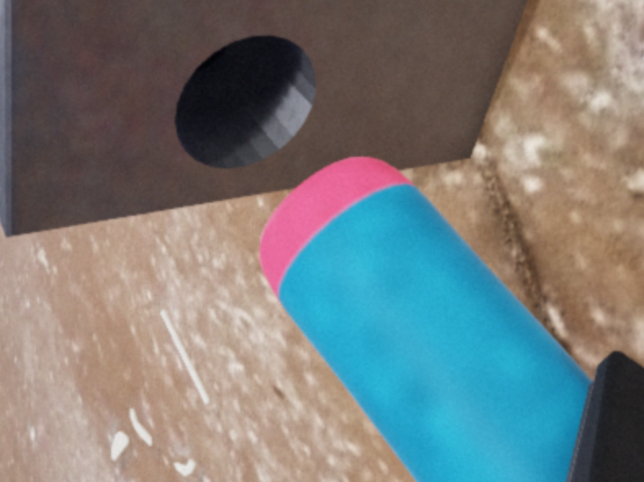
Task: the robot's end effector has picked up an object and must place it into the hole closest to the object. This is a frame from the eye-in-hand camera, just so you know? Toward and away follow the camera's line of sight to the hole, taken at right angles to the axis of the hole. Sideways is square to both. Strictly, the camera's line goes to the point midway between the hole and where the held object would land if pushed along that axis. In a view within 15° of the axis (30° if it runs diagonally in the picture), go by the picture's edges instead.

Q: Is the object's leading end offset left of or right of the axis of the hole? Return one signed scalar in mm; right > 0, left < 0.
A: -2.2

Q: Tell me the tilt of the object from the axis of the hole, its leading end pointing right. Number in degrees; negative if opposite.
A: -0.8

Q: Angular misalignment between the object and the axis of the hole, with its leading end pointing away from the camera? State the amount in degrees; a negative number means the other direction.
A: -15.1

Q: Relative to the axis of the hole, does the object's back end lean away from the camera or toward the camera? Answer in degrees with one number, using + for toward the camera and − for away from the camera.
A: -15.1
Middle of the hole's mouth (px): (248,104)
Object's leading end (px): (316,206)
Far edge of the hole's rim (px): (282,147)
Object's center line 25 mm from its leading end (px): (403,309)
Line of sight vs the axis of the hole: 41.9 deg
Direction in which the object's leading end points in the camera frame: [-0.58, -0.67, 0.46]
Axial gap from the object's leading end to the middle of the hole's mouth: 32.5 mm
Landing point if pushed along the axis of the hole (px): (241,113)
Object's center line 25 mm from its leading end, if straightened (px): (391,298)
